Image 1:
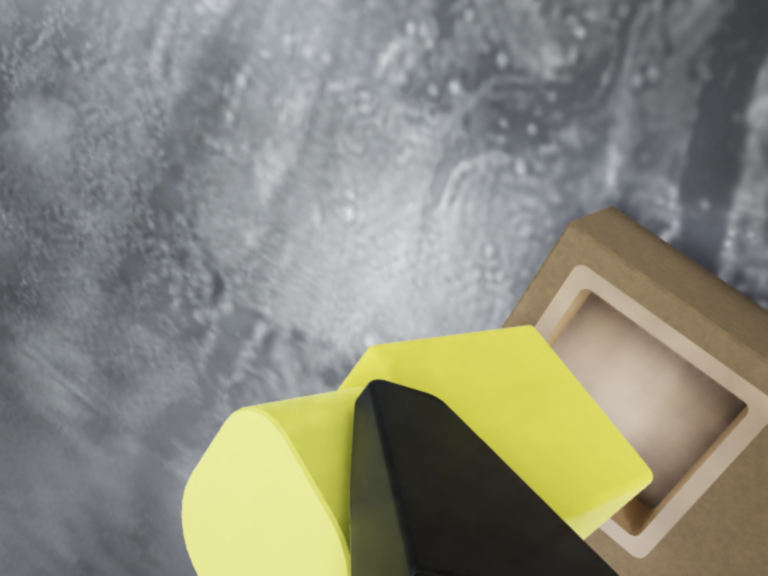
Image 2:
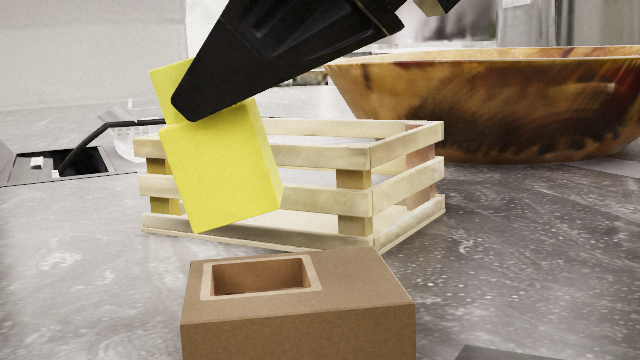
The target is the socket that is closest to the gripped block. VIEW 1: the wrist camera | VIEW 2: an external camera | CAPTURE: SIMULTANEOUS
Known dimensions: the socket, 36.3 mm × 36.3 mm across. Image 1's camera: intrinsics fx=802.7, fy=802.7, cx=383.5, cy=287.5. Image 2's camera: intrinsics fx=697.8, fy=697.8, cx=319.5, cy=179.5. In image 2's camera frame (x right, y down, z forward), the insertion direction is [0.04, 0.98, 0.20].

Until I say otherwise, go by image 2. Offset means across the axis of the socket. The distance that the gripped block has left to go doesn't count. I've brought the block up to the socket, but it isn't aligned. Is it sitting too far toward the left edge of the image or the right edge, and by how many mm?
The left edge, 5.1 mm

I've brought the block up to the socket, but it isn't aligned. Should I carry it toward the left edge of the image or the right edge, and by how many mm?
The right edge, 5.1 mm

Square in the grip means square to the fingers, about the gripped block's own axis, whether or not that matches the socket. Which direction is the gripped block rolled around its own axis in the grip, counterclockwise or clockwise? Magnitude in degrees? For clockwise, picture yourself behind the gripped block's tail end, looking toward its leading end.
clockwise, 1°

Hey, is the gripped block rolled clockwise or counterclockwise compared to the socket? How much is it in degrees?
clockwise, 7°

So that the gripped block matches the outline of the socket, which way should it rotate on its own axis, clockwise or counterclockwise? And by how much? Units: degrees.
counterclockwise, 7°

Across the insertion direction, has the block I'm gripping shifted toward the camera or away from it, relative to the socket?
It has shifted toward the camera.

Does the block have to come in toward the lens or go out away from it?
out

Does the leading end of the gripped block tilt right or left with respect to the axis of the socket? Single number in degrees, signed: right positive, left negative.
14

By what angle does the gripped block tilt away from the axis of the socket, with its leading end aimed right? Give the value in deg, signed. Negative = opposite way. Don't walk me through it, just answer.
14

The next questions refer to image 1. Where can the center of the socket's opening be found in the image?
[610, 414]

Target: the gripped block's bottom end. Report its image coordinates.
[531, 453]

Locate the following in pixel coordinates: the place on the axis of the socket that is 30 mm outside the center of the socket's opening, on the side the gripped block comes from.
[553, 475]

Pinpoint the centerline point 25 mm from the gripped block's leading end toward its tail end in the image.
[435, 484]

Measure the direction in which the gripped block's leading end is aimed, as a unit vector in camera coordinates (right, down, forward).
[0.70, -0.04, 0.72]

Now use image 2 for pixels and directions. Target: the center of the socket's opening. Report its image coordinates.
[259, 275]

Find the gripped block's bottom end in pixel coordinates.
[241, 210]

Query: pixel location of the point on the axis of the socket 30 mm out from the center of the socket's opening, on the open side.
[254, 198]

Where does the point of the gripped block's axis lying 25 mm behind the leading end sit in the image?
[219, 146]

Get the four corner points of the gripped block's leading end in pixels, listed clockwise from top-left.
[206, 211], [284, 188], [279, 209], [193, 234]

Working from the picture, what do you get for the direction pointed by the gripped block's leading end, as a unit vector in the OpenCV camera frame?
[0.29, 0.93, 0.21]

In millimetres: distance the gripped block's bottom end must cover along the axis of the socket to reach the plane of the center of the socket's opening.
26.4 mm

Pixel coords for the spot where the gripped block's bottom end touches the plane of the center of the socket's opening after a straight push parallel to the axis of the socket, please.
[245, 278]

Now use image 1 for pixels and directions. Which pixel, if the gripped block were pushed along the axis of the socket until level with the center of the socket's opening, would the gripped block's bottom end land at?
[583, 403]

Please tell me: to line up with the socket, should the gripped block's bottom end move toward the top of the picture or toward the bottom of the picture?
down

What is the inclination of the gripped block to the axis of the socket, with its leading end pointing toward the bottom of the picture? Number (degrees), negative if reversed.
8

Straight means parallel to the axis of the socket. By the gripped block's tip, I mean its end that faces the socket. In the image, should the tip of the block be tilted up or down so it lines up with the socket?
up
